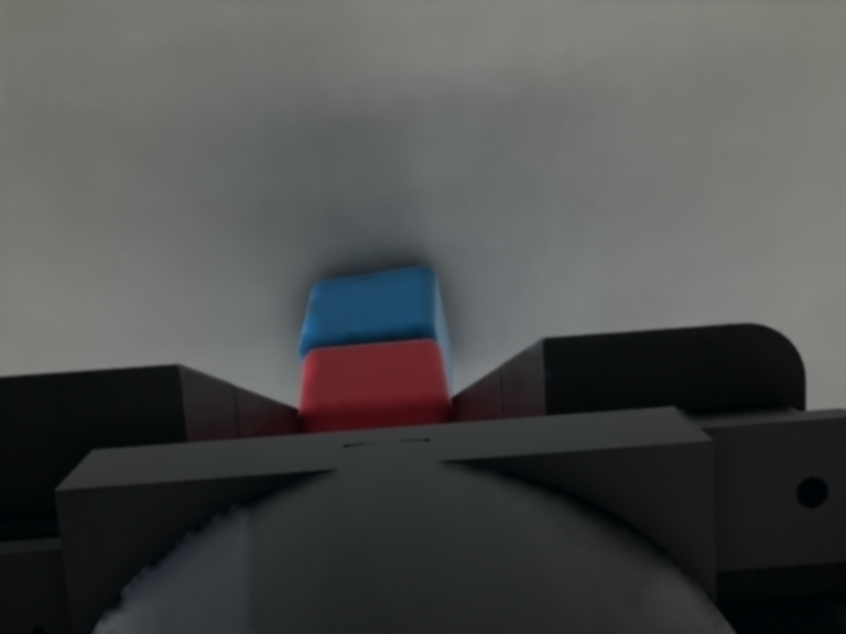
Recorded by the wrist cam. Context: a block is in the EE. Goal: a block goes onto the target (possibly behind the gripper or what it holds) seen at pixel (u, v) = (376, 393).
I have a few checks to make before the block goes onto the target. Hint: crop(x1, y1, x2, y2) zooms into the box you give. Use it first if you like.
crop(240, 270, 490, 520)
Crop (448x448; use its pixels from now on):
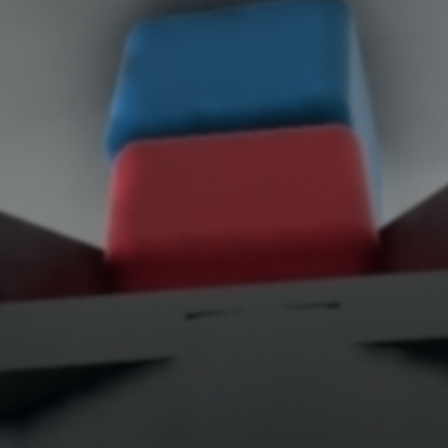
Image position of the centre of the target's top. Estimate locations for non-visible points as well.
[244, 221]
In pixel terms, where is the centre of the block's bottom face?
[246, 239]
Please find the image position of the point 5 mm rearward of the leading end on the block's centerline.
[247, 262]
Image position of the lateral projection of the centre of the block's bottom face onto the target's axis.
[241, 252]
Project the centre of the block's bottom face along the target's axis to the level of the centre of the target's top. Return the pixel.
[250, 208]
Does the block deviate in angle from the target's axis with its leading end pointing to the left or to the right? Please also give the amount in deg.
Left, 4 degrees
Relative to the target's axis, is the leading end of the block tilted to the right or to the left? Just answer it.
Left
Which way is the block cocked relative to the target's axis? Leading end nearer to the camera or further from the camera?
Further
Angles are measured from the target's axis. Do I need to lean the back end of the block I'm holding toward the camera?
No.
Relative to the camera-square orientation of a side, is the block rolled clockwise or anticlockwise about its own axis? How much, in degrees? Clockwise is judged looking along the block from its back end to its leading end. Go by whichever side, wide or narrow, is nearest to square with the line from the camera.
Anticlockwise, 3 degrees
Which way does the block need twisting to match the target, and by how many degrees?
Counterclockwise, 7°
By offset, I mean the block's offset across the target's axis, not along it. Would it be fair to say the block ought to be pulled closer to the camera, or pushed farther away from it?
pushed
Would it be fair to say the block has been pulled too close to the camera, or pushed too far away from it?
pulled
